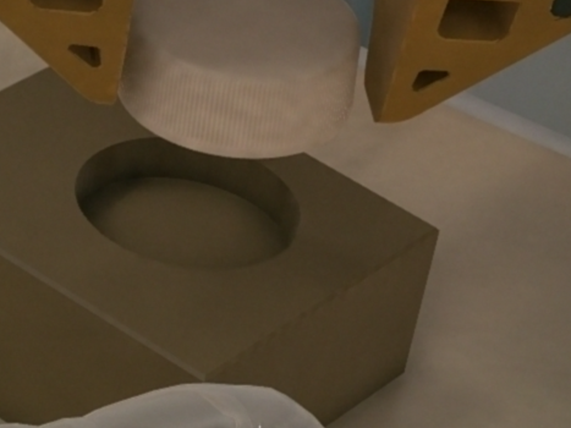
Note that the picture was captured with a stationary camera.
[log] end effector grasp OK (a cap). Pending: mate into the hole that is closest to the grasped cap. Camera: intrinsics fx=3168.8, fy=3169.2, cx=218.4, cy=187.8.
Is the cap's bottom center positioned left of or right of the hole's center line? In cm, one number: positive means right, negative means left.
0.38
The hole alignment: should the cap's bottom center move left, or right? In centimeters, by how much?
Left, 0.38 cm
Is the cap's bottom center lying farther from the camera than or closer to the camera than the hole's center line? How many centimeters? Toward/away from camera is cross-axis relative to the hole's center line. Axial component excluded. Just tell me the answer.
Closer, 1.55 cm
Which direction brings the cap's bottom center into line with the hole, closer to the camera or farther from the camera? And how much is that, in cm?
Farther, 1.55 cm
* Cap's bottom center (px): (234, 93)
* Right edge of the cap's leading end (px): (352, 110)
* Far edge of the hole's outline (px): (200, 140)
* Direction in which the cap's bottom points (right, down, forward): [-0.11, 0.83, 0.55]
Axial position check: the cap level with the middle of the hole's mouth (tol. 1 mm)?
No
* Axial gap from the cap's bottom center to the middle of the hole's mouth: 3.14 cm
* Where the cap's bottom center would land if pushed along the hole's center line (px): (201, 260)
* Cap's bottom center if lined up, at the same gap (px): (220, 36)
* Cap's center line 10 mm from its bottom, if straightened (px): (245, 37)
